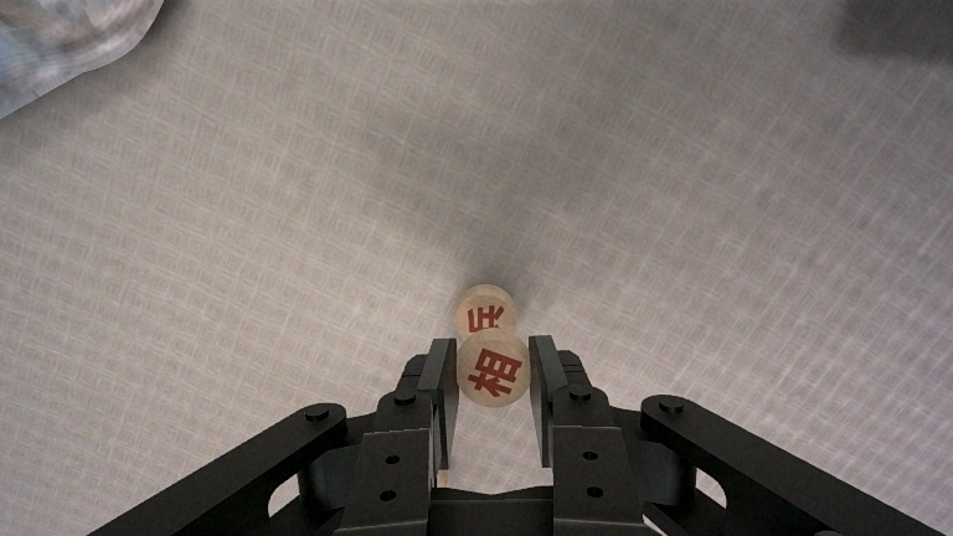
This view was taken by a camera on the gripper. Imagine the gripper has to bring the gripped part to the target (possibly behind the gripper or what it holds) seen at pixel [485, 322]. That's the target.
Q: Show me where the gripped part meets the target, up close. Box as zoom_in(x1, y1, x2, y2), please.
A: zoom_in(390, 270, 560, 440)
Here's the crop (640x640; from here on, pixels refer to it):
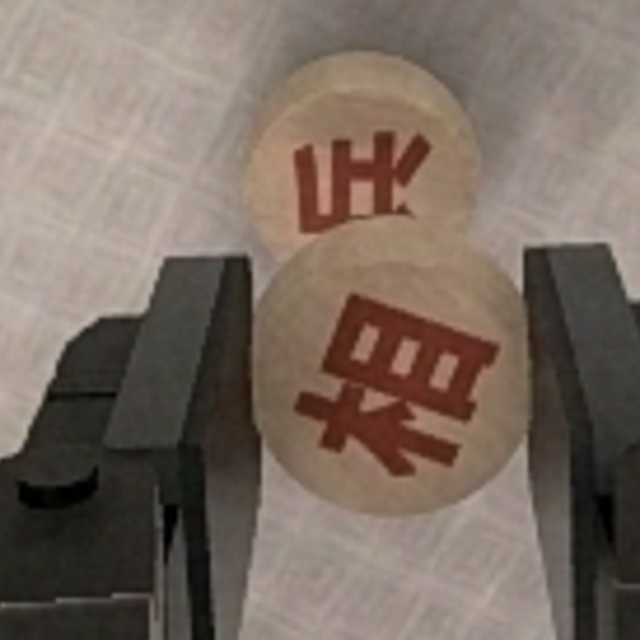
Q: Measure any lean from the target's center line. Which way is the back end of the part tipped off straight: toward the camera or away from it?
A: The back end is tipped toward the camera.
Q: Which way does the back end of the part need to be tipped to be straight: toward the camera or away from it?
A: The back end needs to be tipped away from the camera.
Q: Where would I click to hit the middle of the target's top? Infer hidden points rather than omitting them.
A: (361, 194)
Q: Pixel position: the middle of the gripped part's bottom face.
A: (391, 339)
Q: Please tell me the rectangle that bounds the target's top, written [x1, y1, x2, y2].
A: [246, 88, 475, 297]
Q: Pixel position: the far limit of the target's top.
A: (364, 297)
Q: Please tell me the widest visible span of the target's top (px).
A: 229 px
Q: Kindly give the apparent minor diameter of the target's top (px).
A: 207 px
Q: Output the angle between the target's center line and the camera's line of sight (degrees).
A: 25.7°
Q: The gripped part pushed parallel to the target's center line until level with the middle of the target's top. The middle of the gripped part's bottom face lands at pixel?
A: (385, 194)
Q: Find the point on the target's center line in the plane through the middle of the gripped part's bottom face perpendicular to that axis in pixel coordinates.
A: (363, 339)
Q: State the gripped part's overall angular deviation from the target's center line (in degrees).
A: 7.0°
